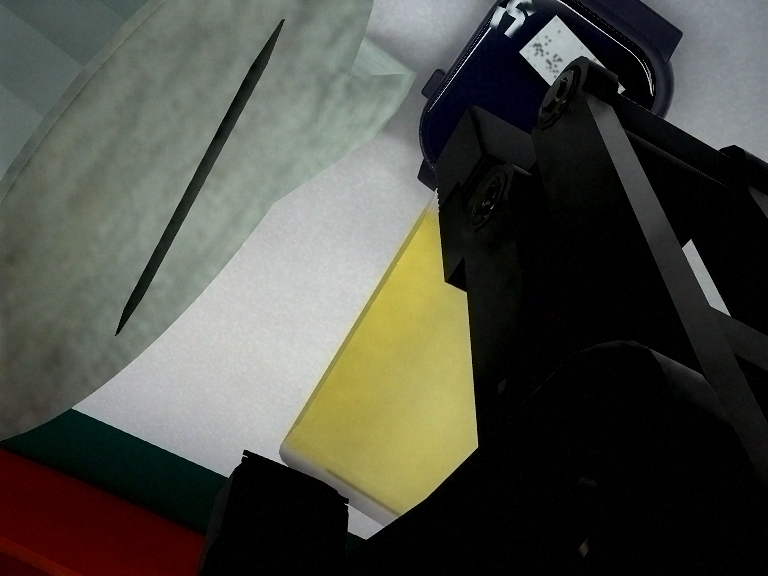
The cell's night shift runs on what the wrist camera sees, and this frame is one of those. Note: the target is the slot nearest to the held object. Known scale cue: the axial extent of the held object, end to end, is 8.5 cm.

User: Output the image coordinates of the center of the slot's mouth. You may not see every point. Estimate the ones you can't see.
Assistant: (191, 193)

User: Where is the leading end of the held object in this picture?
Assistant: (355, 321)

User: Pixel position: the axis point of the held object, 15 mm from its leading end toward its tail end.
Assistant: (451, 381)

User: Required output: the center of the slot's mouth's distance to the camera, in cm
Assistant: 11.9 cm

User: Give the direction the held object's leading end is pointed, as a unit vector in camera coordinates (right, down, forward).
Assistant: [-0.85, -0.53, 0.02]

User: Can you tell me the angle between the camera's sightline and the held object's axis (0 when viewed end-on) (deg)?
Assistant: 89°

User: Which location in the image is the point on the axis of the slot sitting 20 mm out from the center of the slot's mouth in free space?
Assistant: (308, 283)

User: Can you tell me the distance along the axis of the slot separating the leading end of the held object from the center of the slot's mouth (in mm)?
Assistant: 28 mm

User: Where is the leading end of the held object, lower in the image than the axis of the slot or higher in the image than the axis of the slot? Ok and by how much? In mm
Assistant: 0 mm

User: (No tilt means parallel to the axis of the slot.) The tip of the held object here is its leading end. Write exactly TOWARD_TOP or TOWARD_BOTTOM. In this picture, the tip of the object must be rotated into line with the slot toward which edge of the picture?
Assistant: TOWARD_TOP

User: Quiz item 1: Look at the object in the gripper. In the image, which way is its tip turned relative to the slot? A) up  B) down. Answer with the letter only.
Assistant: B

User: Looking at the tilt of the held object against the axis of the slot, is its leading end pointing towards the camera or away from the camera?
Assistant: Towards

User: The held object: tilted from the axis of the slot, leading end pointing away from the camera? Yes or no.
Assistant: No

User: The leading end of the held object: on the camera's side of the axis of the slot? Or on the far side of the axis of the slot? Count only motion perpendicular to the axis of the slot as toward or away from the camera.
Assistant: Far side

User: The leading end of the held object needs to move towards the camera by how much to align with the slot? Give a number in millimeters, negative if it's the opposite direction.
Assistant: 2
